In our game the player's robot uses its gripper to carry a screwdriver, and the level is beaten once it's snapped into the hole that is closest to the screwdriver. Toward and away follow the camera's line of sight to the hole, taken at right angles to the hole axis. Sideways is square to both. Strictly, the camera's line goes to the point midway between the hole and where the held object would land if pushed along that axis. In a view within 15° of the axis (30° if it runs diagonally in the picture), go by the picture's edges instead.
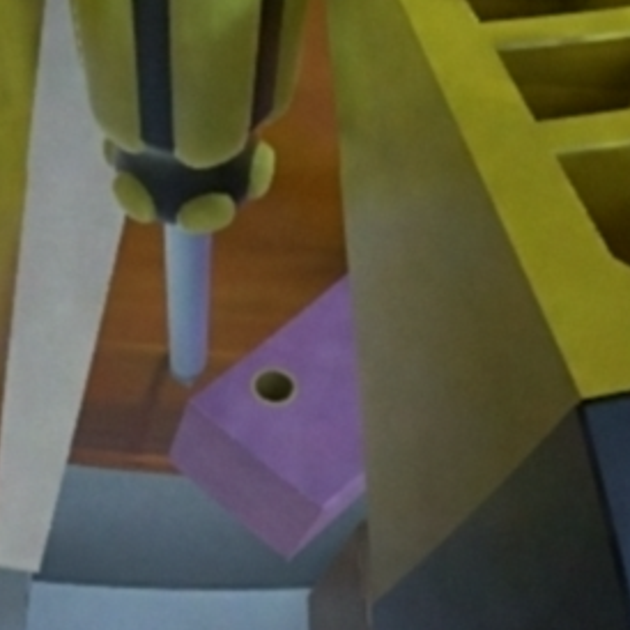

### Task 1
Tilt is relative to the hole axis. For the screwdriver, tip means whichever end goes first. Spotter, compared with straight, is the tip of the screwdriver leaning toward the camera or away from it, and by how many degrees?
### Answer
Away from the camera, 13°

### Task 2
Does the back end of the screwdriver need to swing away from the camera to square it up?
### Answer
Yes

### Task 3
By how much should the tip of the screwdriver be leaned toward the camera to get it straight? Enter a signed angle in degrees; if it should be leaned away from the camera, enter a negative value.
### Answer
13°

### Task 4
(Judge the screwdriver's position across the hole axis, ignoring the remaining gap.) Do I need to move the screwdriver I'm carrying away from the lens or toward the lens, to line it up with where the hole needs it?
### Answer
I need to move it away from the lens.

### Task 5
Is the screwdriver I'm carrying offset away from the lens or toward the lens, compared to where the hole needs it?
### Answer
It's offset toward the lens.

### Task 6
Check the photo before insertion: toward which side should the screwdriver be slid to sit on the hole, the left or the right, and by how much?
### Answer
The right, 14 mm

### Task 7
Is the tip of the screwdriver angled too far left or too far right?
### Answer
Too far right

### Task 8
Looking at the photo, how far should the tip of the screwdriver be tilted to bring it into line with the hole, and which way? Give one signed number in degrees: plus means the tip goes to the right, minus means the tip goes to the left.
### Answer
-4°

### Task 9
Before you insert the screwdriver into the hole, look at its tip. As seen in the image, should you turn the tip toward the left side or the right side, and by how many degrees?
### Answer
The left side, 4 degrees
